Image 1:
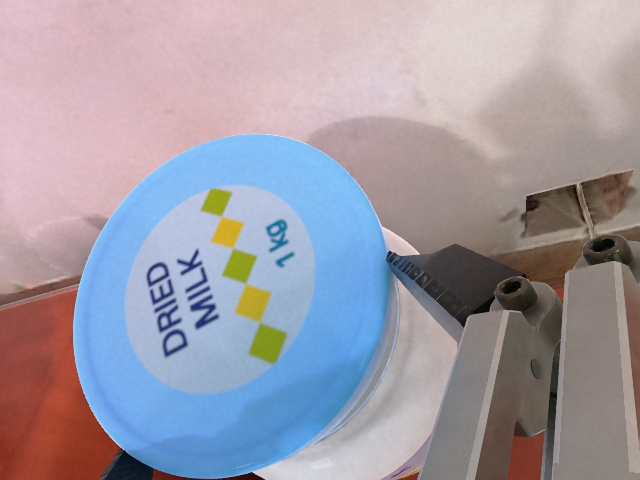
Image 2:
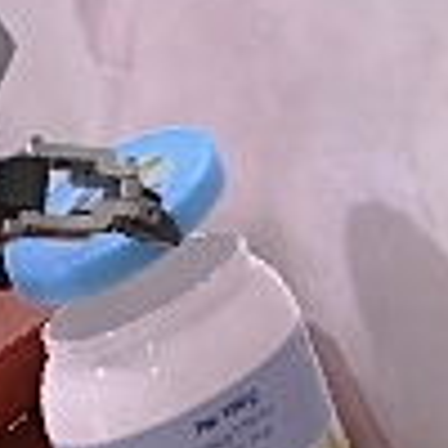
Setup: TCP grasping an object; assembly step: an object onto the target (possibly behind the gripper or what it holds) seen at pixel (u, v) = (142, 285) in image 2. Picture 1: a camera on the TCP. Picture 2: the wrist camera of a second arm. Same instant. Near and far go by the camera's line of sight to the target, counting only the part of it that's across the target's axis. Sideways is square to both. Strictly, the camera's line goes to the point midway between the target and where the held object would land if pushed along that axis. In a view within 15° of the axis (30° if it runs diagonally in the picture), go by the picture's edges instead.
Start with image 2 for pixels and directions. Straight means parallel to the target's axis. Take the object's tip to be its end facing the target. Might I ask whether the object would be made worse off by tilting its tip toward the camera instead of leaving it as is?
No
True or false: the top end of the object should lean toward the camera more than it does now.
False
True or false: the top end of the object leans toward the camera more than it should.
True
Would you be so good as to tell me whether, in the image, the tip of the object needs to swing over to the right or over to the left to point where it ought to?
It needs to swing 5° over to the left.
